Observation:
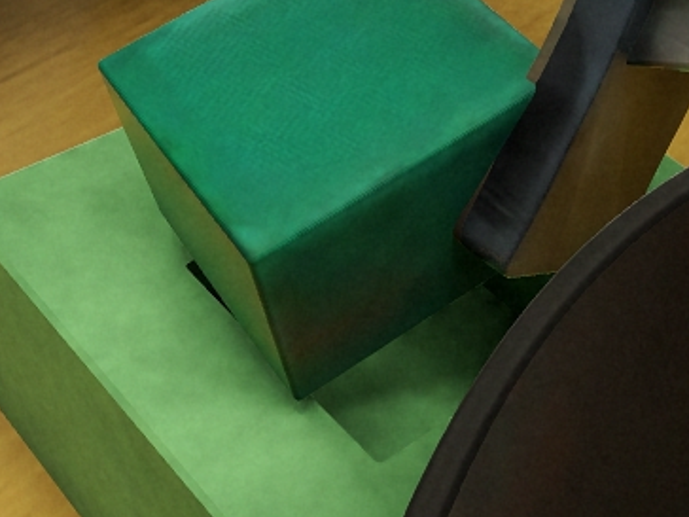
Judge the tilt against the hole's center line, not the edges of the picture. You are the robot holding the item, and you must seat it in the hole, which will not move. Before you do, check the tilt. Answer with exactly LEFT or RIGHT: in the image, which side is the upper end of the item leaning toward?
LEFT
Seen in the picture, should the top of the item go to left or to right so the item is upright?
right
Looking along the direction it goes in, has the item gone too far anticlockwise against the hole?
No
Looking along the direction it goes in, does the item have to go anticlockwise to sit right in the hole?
Yes
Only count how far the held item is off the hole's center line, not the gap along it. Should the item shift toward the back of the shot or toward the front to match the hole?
Toward the front
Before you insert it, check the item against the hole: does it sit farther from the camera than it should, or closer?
Farther
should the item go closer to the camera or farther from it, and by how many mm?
closer to the camera, 2 mm
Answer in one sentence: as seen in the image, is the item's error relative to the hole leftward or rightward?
Its error is leftward.
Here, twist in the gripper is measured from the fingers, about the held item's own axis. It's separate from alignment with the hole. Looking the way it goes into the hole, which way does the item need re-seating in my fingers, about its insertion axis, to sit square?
Counterclockwise
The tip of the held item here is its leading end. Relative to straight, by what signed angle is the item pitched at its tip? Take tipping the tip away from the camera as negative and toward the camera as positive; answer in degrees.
-11.1°
